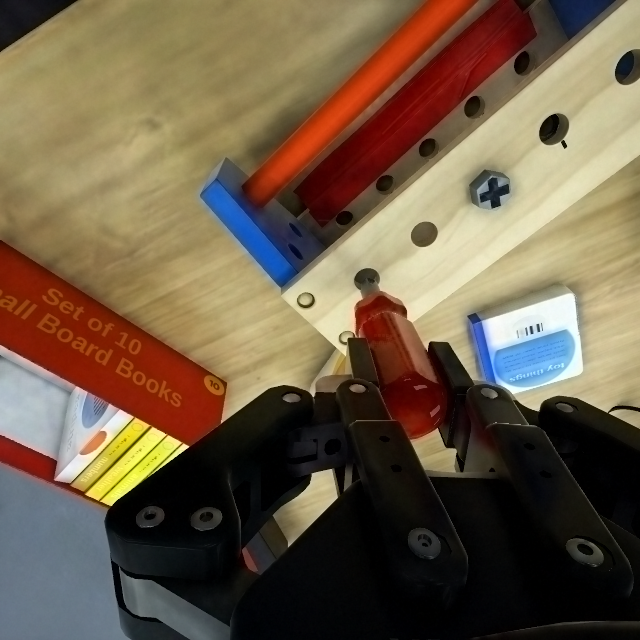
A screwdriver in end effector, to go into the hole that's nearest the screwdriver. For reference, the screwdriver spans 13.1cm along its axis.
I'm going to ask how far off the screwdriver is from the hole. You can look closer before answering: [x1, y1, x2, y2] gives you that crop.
[300, 210, 400, 310]
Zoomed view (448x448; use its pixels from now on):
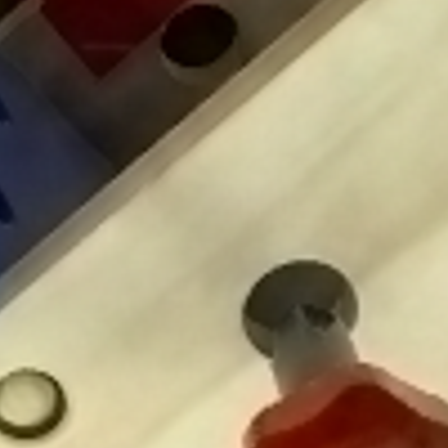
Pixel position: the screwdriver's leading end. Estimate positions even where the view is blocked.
(299, 319)
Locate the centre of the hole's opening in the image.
(300, 313)
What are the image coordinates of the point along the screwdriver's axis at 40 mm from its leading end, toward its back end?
(338, 431)
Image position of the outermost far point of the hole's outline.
(316, 360)
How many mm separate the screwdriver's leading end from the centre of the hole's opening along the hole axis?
2.4 mm
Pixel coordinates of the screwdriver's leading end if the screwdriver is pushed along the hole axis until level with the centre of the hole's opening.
(296, 310)
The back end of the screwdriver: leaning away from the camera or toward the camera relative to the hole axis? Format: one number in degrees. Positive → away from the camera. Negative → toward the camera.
-9
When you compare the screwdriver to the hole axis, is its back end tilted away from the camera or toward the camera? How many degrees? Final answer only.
Toward, 9°
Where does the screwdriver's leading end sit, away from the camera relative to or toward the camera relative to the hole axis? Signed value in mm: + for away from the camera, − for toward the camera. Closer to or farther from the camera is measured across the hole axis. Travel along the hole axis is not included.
-0.5
